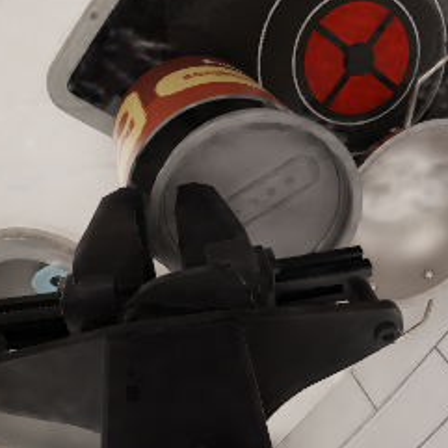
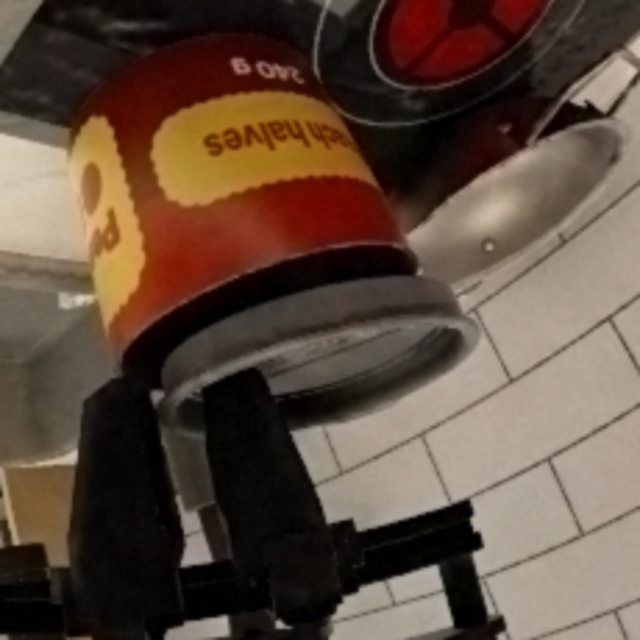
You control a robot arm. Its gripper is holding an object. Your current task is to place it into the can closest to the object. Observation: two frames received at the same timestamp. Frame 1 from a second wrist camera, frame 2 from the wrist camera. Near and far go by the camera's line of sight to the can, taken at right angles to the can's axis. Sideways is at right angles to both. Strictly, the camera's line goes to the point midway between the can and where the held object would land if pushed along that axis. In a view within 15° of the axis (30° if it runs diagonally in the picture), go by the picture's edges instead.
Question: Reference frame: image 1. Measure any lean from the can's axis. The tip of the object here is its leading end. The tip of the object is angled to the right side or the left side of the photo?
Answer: It is angled to the right side.
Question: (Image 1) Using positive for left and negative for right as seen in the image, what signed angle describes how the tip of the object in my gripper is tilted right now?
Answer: -6.3°
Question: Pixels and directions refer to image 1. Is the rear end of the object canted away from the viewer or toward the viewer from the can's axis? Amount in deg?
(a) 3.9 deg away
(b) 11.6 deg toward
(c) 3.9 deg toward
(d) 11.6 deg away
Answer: c
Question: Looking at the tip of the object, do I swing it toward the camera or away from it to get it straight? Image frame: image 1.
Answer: Toward
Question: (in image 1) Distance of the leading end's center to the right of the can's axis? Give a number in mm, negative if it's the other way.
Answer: 5.4
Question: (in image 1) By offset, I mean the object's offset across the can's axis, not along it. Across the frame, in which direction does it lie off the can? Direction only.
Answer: right
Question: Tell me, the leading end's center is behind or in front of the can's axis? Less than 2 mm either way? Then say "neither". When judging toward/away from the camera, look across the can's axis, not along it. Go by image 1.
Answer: Behind
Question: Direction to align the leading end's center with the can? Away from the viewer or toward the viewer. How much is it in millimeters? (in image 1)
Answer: Toward, 4.4 mm
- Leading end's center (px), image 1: [253, 200]
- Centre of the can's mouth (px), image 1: [227, 192]
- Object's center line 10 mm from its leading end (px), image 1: [259, 216]
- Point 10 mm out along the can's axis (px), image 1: [236, 207]
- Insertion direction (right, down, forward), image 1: [-0.29, -0.45, 0.84]
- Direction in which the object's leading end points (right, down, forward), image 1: [-0.17, -0.46, 0.87]
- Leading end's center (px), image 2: [311, 345]
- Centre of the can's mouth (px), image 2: [272, 329]
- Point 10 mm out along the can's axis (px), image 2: [289, 373]
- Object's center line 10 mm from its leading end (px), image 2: [323, 390]
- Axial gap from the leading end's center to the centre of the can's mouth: 5.4 mm
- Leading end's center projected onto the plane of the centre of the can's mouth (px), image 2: [302, 322]
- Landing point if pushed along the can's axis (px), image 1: [247, 193]
